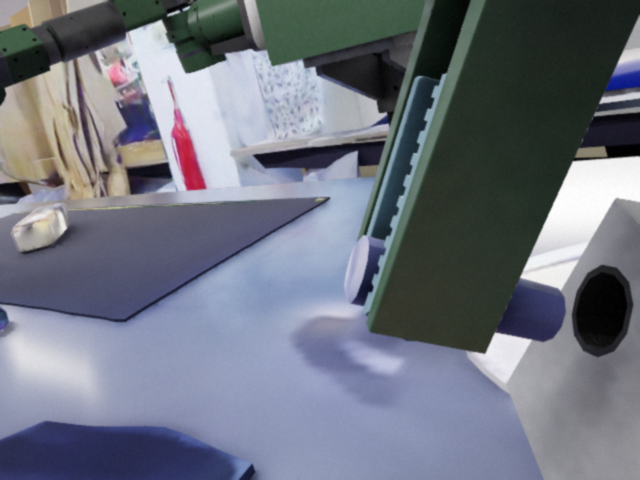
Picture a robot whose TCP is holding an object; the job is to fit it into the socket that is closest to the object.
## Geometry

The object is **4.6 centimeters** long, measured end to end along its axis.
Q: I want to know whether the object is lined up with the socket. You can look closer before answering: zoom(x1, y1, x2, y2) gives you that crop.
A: zoom(410, 230, 640, 460)
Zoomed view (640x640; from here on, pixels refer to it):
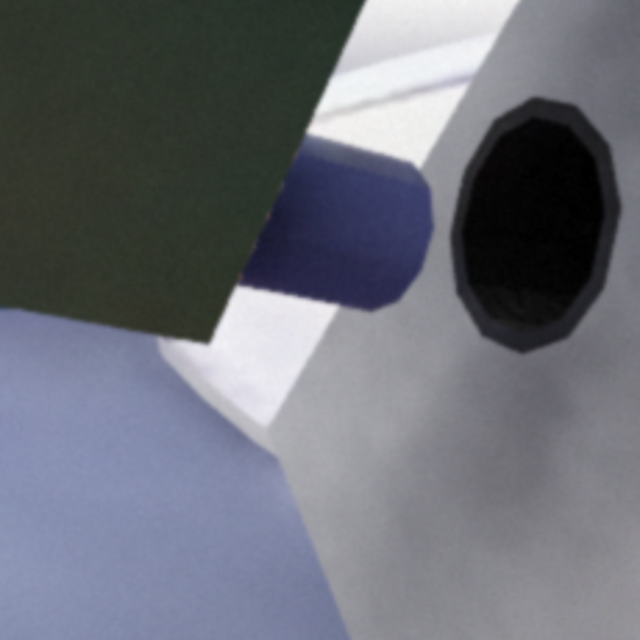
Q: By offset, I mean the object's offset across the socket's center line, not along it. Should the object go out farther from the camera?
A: Yes
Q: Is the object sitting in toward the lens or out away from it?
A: in
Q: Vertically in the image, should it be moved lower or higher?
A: Higher
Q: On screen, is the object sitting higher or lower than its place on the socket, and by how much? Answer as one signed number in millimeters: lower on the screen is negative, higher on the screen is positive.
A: -2 mm
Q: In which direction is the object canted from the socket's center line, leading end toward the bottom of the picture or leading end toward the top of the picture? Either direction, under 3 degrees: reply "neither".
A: Down
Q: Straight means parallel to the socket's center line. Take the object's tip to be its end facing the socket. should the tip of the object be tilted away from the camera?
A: no
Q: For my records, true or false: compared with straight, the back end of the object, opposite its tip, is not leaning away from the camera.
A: True
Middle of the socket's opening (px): (527, 224)
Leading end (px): (392, 235)
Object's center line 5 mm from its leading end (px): (335, 223)
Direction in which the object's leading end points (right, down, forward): [0.96, 0.22, 0.16]
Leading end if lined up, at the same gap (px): (368, 201)
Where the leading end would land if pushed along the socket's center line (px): (557, 258)
